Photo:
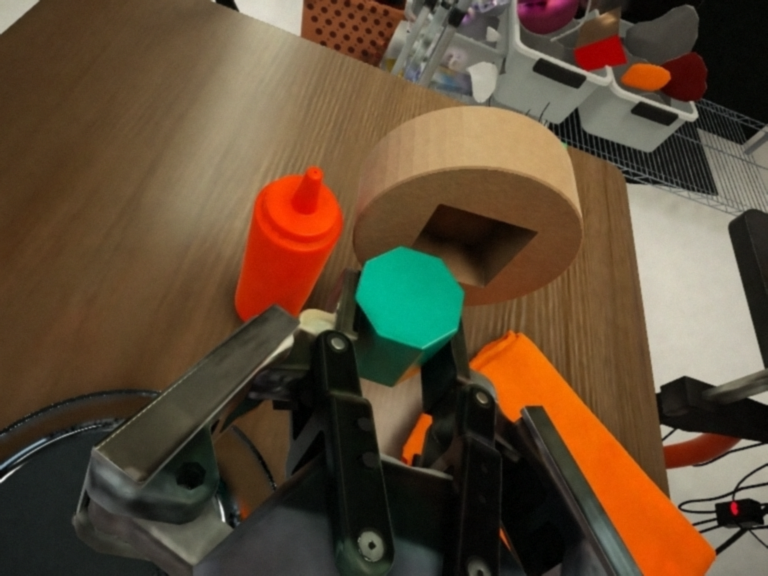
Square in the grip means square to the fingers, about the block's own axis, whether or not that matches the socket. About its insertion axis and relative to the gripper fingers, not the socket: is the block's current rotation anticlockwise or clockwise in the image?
anticlockwise
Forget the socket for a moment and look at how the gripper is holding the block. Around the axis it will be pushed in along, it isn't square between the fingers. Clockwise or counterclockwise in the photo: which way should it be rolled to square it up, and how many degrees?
clockwise, 9.9 degrees
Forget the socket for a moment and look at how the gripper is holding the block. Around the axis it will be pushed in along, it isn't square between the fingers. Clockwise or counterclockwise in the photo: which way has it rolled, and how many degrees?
counterclockwise, 9.9 degrees
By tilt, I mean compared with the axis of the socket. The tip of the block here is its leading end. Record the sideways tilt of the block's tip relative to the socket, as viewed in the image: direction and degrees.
Right, 6.7°
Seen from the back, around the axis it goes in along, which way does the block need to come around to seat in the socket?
Clockwise
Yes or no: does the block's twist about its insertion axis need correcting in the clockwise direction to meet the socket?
Yes
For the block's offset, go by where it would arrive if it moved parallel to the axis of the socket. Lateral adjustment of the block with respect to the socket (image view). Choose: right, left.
Right
